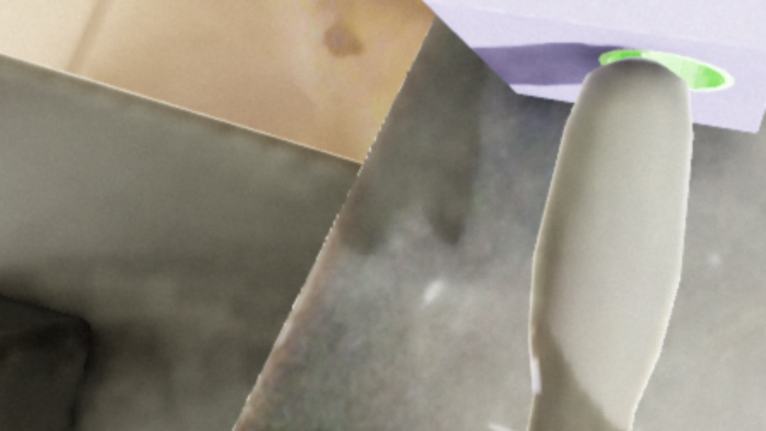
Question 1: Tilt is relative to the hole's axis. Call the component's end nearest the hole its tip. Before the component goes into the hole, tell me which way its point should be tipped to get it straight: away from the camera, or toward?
Toward
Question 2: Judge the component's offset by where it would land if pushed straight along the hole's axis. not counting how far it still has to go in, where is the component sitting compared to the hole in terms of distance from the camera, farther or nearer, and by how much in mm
nearer, 6.2 mm
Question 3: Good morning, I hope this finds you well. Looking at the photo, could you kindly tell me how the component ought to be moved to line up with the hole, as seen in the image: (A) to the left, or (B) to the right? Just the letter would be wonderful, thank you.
B
